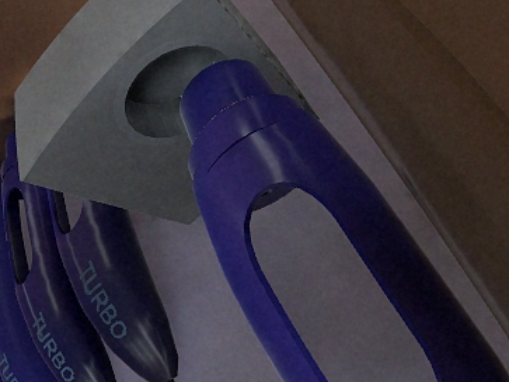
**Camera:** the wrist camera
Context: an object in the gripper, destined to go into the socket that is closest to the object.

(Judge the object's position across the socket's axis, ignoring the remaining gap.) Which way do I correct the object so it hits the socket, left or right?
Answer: left
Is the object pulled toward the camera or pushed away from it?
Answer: pushed
